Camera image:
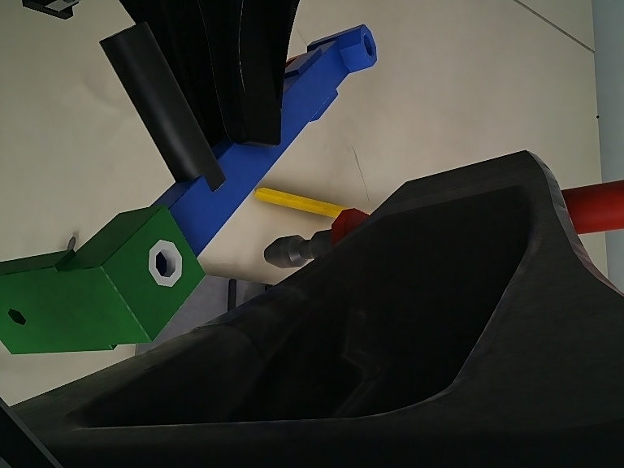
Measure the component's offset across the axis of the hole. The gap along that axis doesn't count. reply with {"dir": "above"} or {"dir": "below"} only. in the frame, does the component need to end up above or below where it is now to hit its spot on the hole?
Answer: {"dir": "above"}

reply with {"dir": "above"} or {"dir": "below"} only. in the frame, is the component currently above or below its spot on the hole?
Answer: {"dir": "below"}

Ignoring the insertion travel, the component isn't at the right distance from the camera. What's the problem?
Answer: It's too close to the camera.

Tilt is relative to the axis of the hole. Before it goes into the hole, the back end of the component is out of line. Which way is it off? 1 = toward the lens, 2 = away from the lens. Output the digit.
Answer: 1
